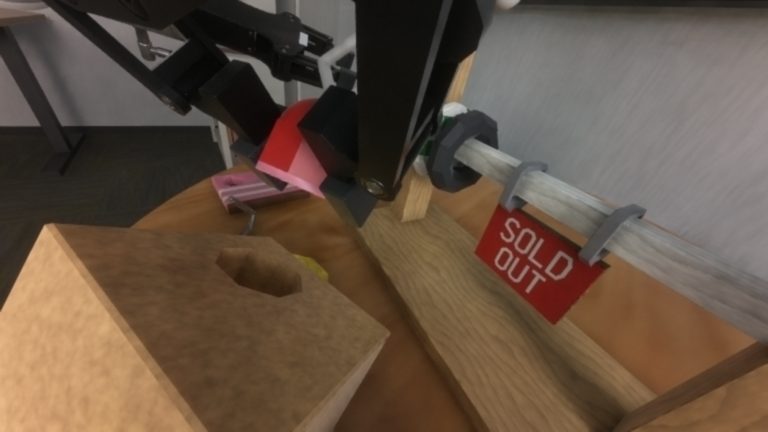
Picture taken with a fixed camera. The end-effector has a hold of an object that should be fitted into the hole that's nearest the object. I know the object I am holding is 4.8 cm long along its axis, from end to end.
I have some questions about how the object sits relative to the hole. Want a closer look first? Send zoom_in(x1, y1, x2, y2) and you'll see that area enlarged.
zoom_in(90, 0, 420, 330)
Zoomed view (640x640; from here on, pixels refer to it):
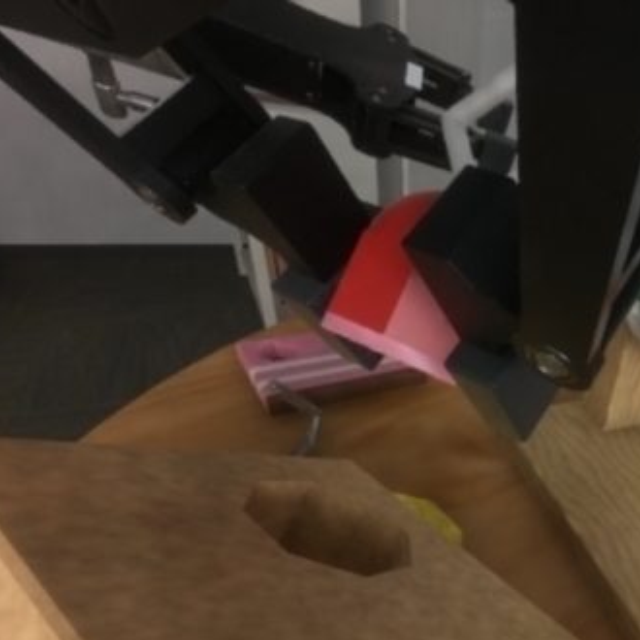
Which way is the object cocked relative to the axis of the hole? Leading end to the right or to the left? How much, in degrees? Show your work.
Leading end at (405, 363)
30 mm back along its center line: (494, 166)
If it were straight, that would be at (513, 169)
The difference has a component of 19.3 px to the left
At about 7.83 px/mm, that's 19.3 / 7.83 = 2.5 mm
Its rear end leans asin(2.5 / 30) = 5° that way, so its leading end points to the right
Final answer: 5° right
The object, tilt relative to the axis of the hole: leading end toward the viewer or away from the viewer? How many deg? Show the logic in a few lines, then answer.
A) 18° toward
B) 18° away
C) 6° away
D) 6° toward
If it were straight, the object would be seen about 83° from end-on
It's seen about 89° from end-on
Its rear end leans 89 - 83 = 6° away from the viewer, so its leading end points toward the viewer
Final answer: D
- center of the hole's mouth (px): (336, 523)
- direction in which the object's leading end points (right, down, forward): [-0.41, 0.91, -0.02]
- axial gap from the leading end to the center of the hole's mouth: 25.2 mm
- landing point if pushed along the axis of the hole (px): (317, 519)
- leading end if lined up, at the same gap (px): (421, 371)
